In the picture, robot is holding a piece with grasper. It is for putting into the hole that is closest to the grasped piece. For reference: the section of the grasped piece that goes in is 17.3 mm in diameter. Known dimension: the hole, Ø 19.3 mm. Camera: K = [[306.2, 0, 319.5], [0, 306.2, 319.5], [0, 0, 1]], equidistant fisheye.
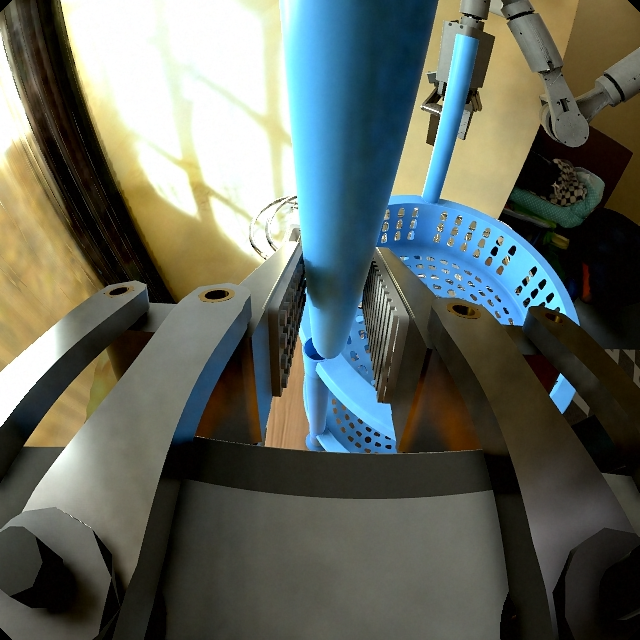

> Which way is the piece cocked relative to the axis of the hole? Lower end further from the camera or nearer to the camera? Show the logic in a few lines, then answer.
If it were straight, the piece would be seen about 29° from end-on
It's seen about 15° from end-on
Its back end leans 29 - 15 = 14° nearer to the camera, so its lower end points further from the camera
Answer: further

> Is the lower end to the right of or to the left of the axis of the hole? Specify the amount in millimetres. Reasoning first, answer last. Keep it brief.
Lower end at (328, 346), hole at (318, 348)
Gap along the axis ≈ 14.3 mm
Pushed straight in, it lands at (328, 356)
Its miss has a component of 10.3 px to the right
Scale that way ≈ 1.41 px/mm
Offset = 10.3 / 1.41 = 7.3 mm
Answer: right, 7.3 mm

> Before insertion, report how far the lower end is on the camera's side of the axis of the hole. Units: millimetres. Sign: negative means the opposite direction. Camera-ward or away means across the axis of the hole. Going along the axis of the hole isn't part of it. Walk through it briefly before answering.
Lower end at (328, 346), hole at (318, 348)
Gap along the axis ≈ 14.3 mm
Pushed straight in, it lands at (328, 356)
Its miss has a component of 8.1 px nearer to the camera
Scale that way ≈ 1.24 px/mm
Offset = 8.1 / 1.24 = 6.5 mm
Answer: 6.5
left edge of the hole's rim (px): (304, 347)
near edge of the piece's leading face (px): (328, 359)
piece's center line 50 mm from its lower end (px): (331, 321)
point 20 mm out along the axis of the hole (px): (318, 333)
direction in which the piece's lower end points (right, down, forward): [0.00, 0.33, 0.94]
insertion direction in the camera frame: [-0.01, 0.56, 0.83]
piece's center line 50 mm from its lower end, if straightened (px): (332, 299)
